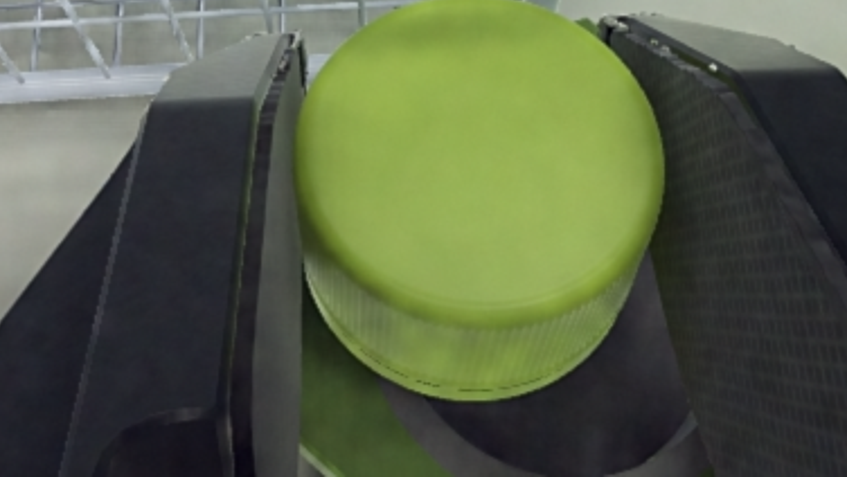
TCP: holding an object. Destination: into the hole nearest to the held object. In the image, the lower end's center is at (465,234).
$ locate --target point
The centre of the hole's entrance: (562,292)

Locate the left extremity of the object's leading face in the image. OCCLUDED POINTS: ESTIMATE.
(302,235)
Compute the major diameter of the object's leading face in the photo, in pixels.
330 px
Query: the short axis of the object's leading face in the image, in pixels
305 px
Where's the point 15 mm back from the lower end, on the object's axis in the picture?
(475,157)
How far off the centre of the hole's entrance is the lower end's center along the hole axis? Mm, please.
Hard to tell when looking along the axis: probably 0 to 8 mm. A side view would help.
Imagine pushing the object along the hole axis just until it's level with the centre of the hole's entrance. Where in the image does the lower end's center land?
(463,249)
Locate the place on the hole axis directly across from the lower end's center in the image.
(569,279)
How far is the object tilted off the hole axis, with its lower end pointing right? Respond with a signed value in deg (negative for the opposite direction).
-1
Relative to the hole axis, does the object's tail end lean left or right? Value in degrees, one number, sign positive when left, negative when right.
-1
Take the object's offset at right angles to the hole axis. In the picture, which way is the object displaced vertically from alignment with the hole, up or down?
Up
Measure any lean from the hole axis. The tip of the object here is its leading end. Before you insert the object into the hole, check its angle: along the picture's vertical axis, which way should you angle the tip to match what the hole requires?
Up
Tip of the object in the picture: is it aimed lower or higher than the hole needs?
lower
